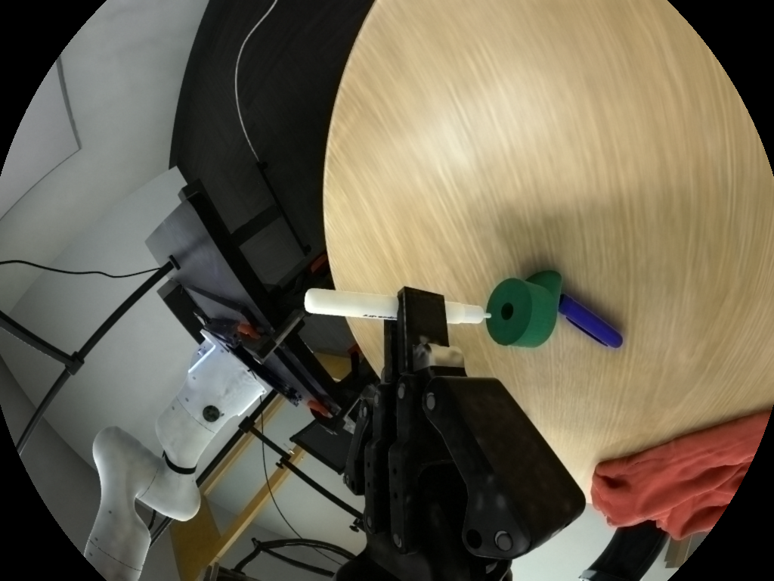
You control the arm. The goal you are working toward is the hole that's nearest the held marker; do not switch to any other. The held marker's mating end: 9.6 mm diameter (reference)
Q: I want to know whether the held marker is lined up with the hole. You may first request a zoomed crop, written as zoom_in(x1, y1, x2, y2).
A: zoom_in(440, 250, 540, 350)
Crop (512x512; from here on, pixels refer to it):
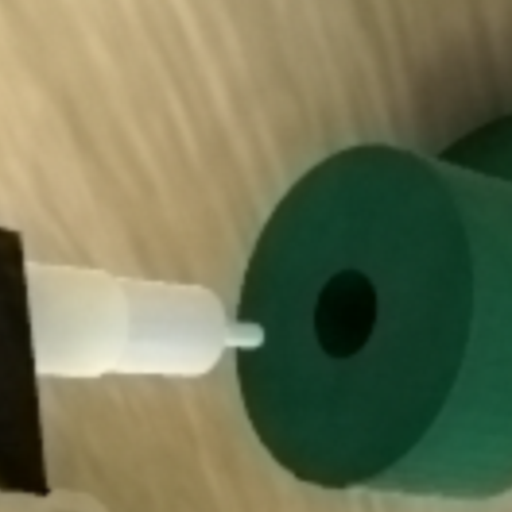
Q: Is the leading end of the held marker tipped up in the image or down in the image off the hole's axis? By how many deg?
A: Up, 4°
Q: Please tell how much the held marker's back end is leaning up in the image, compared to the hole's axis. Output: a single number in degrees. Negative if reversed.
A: -4
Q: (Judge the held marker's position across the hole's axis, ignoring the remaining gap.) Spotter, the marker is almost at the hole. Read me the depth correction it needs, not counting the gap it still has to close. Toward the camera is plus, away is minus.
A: +6 mm
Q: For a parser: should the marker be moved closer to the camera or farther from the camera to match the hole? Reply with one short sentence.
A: It should be moved closer to the camera.
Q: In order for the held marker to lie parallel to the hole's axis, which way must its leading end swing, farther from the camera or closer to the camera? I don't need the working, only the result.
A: Closer
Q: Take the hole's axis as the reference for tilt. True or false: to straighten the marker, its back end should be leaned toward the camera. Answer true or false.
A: false
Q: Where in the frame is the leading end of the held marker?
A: [260, 335]
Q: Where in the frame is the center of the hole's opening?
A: [344, 313]
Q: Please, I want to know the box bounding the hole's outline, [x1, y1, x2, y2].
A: [314, 269, 376, 358]
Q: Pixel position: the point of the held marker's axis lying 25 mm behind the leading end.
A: [94, 323]
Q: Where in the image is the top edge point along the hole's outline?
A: [353, 268]
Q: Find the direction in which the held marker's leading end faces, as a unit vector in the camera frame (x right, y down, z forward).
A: [0.90, 0.10, 0.43]
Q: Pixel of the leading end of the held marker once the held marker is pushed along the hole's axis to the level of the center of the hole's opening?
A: [305, 344]
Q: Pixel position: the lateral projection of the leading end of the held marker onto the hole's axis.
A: [299, 304]
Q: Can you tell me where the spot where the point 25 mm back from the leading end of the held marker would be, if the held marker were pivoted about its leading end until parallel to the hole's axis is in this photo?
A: [81, 301]
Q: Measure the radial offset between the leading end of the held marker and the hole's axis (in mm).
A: 7 mm
